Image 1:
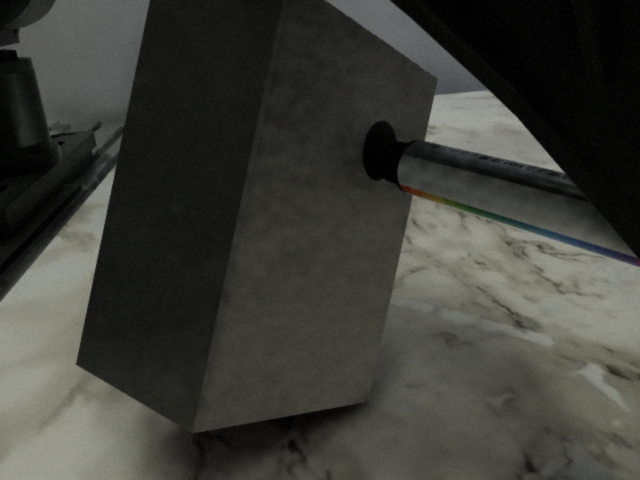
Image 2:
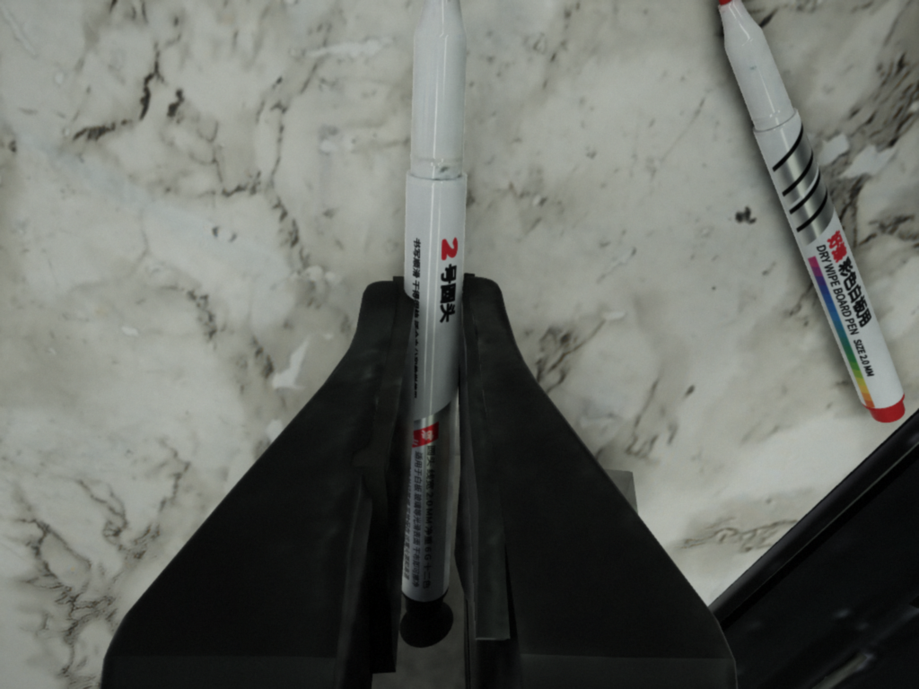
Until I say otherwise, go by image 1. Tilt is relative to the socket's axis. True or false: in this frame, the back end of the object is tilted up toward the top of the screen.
False
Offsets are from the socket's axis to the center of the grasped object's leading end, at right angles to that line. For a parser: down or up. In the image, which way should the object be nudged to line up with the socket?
up
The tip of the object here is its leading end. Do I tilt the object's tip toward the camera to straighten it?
Yes.
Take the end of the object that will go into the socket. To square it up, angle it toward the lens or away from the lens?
Toward the lens
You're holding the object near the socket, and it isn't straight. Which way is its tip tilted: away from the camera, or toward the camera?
away
